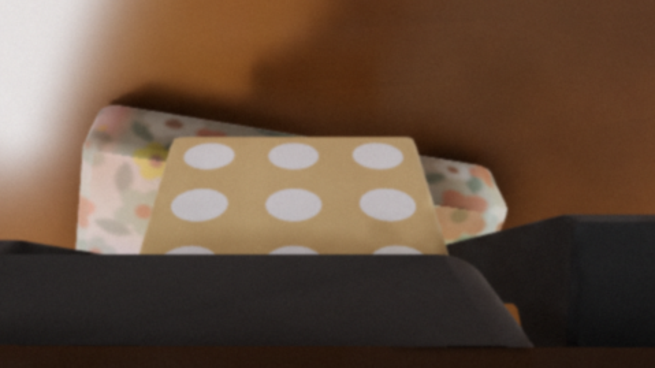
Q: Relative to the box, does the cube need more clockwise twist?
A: Yes.
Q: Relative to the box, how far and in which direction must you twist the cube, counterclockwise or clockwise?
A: Twist it 11° clockwise.
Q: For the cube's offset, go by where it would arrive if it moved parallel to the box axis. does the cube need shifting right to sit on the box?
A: no
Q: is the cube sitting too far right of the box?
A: yes
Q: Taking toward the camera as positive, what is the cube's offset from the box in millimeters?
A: 13 mm
